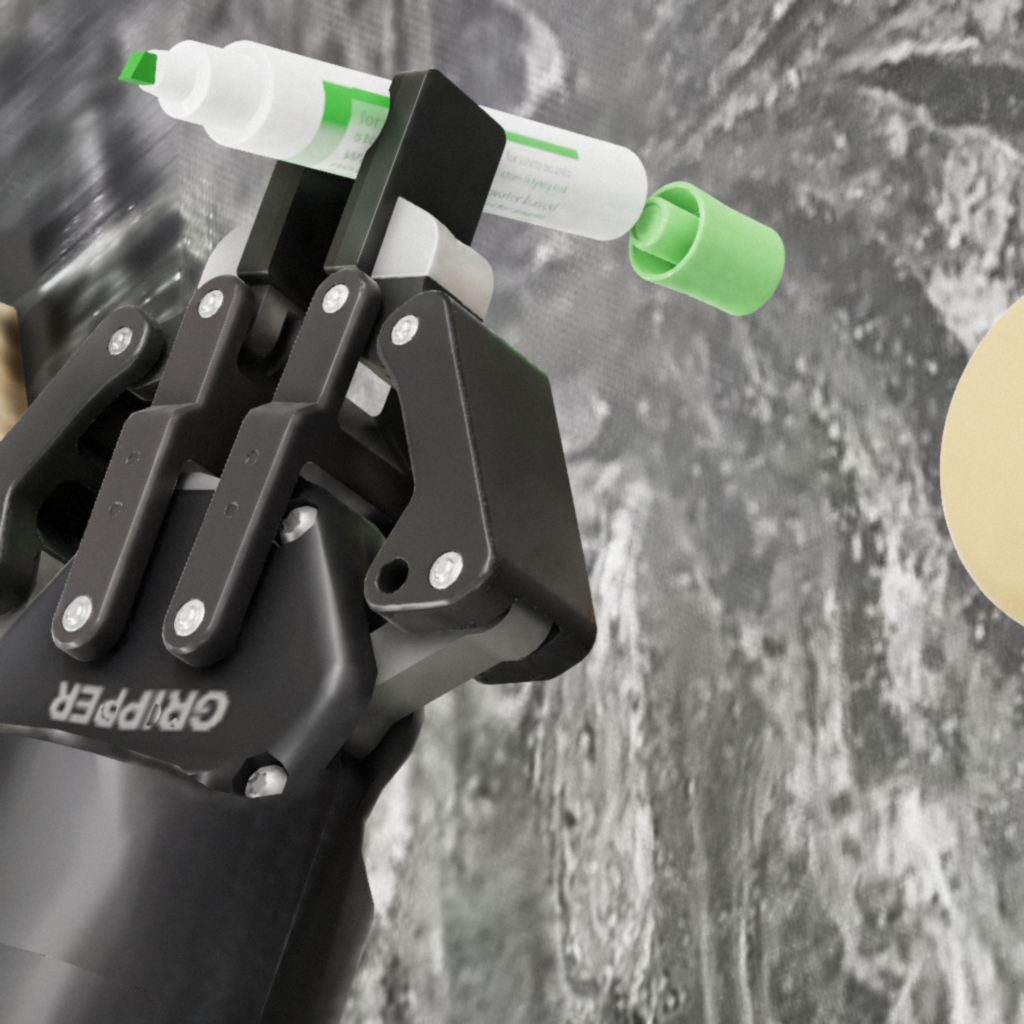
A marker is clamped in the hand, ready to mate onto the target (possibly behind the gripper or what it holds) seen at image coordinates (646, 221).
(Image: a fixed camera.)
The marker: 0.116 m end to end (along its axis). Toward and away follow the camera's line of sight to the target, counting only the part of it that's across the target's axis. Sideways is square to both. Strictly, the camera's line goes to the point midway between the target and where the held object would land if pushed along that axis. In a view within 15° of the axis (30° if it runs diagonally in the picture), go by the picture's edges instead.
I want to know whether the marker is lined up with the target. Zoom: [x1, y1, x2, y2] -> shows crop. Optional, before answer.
[460, 50, 710, 300]
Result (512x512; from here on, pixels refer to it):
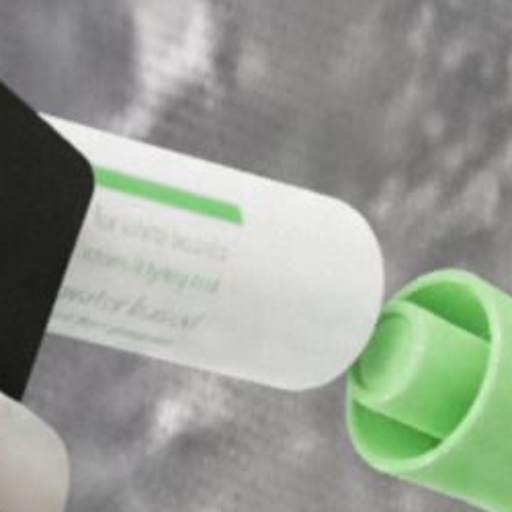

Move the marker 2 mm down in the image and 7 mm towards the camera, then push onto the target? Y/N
No. Tilt the marker's rear end 7 degrees up in the image and 10 degrees away from the camera, pivoting on its leading end. Then make that move, and push it straight on.

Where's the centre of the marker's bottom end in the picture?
(312, 294)

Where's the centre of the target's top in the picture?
(382, 351)

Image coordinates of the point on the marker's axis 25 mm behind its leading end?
(120, 243)

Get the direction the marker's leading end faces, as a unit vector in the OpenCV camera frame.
[0.66, 0.10, 0.74]

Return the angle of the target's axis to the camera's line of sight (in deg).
51 degrees

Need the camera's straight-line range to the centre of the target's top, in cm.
61.2 cm

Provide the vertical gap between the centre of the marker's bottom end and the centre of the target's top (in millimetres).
4 mm

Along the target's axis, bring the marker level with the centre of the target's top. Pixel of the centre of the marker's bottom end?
(347, 311)

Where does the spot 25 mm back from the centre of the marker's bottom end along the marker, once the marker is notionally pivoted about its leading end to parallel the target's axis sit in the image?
(101, 195)

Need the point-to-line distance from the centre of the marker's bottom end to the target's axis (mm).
7 mm

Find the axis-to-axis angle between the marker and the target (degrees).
12 degrees
